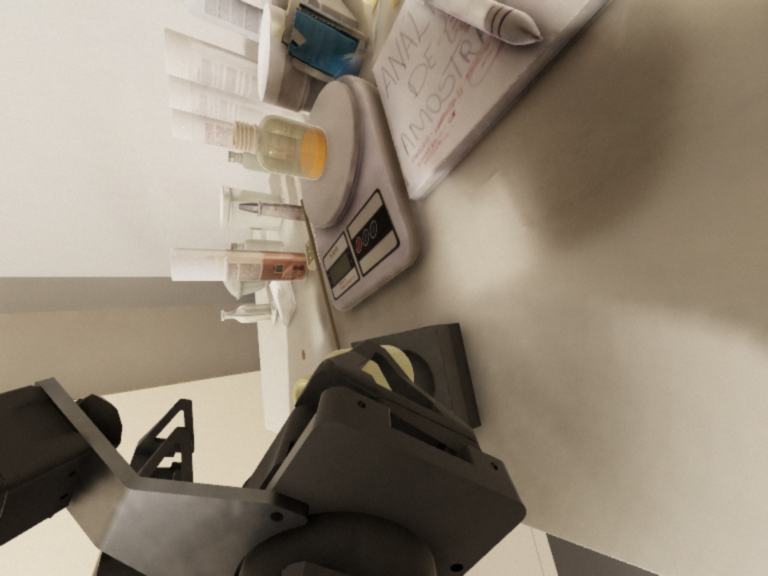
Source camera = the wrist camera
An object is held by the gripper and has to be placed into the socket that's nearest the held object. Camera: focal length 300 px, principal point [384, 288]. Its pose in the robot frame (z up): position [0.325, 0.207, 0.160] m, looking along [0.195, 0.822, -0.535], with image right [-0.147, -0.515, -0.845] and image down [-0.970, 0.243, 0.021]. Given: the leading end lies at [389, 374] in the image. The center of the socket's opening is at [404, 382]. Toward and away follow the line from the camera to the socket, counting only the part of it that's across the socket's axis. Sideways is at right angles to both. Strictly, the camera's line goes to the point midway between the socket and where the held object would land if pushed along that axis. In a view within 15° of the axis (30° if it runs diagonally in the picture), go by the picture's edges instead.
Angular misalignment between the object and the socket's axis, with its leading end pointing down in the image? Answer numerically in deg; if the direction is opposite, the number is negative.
1
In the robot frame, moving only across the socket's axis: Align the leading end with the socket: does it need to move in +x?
No
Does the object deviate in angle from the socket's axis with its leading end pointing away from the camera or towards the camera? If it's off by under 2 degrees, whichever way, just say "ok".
ok
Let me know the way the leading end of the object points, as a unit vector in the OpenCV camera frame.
[0.57, 0.10, 0.82]
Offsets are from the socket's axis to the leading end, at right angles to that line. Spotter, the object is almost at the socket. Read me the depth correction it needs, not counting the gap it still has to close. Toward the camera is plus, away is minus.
+6.0 mm
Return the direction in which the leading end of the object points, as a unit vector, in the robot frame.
[-0.02, 0.40, -0.91]
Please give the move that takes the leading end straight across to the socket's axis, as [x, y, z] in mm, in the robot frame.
[-6.7, -6.7, -2.9]
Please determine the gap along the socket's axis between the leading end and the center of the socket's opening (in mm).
6.1 mm
